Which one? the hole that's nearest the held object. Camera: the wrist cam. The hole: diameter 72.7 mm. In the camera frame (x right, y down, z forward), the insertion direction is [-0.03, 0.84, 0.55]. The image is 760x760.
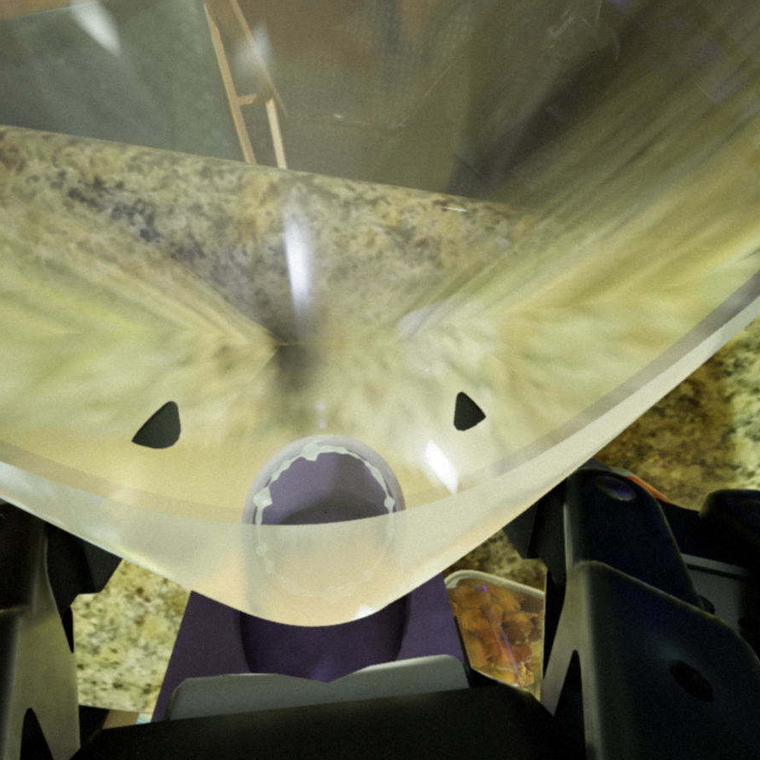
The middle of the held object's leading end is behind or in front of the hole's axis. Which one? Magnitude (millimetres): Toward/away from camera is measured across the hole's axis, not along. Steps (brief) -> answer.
Leading end at (325,513), hole at (324,573)
Gap along the axis ≈ 16.1 mm
Pushed straight in, it lands at (325,530)
Its miss has a component of 42.4 px away from the viewer
Scale that way ≈ 2.59 px/mm
Offset = 42.4 / 2.59 = 16.4 mm
So: 16.4 mm behind

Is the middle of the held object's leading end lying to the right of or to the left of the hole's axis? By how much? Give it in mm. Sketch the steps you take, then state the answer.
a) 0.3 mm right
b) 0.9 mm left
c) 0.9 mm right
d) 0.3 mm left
Leading end at (325,513), hole at (324,573)
Gap along the axis ≈ 16.1 mm
Pushed straight in, it lands at (325,530)
Its miss has a component of 2.1 px to the right
Scale that way ≈ 2.25 px/mm
Offset = 2.1 / 2.25 = 0.9 mm
So: c

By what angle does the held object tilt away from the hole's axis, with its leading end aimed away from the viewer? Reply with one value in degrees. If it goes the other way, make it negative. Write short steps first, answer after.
Leading end at (325,513)
50 mm back along its center line: (323,455)
If it were straight, that would be at (324,440)
The difference has a component of 14.4 px toward the viewer
At about 2.55 px/mm, that's 14.4 / 2.55 = 5.6 mm
Its back end leans asin(5.6 / 50) = 6° that way, so its leading end points away from the viewer
So: 6

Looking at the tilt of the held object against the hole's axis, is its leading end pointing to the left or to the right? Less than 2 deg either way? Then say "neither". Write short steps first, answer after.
Leading end at (325,513)
50 mm back along its center line: (323,455)
If it were straight, that would be at (324,440)
The difference has a component of 1.4 px to the left
At about 2.95 px/mm, that's 1.4 / 2.95 = 0.5 mm
Its back end leans asin(0.5 / 50) = 1° that way, so its leading end points to the right
So: neither
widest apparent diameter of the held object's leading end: 167 px
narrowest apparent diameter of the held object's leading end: 147 px
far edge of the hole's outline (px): (323,488)
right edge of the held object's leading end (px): (397,508)
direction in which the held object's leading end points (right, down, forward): [-0.03, 0.77, 0.64]
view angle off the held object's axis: 19 deg
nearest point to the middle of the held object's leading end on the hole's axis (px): (324,557)
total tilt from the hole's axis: 7 deg
